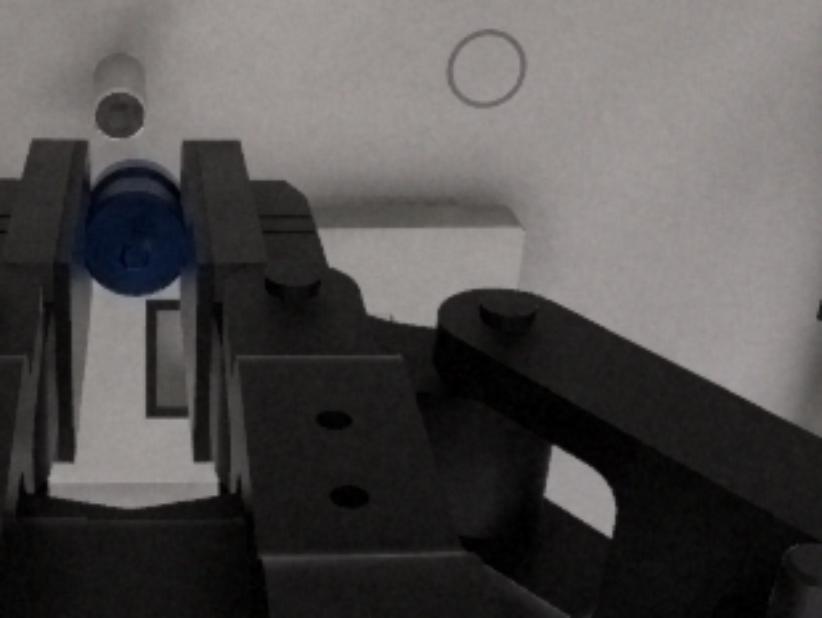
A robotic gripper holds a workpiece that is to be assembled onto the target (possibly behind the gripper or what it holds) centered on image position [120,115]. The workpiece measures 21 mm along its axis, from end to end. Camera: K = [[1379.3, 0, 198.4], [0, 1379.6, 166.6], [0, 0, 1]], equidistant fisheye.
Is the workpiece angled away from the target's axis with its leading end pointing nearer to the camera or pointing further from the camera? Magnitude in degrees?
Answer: Further, 9°
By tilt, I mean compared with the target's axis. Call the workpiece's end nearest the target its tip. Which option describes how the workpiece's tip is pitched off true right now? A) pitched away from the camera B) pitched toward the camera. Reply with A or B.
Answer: A
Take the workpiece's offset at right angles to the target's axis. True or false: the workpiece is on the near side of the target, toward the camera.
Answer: False
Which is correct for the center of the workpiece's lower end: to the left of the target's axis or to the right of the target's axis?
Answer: Right
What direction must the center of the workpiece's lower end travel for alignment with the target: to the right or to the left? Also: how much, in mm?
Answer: Left, 2 mm
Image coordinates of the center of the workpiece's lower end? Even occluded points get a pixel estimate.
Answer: (135, 207)
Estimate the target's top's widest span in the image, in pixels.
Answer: 57 px
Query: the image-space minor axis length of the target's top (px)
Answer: 54 px
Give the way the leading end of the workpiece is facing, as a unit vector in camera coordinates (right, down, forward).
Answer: [-0.04, -0.24, 0.97]
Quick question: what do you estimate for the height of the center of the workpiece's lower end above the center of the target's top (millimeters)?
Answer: 28 mm
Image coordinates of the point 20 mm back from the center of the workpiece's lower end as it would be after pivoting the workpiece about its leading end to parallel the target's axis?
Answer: (139, 282)
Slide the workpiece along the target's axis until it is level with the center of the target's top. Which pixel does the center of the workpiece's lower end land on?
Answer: (132, 126)
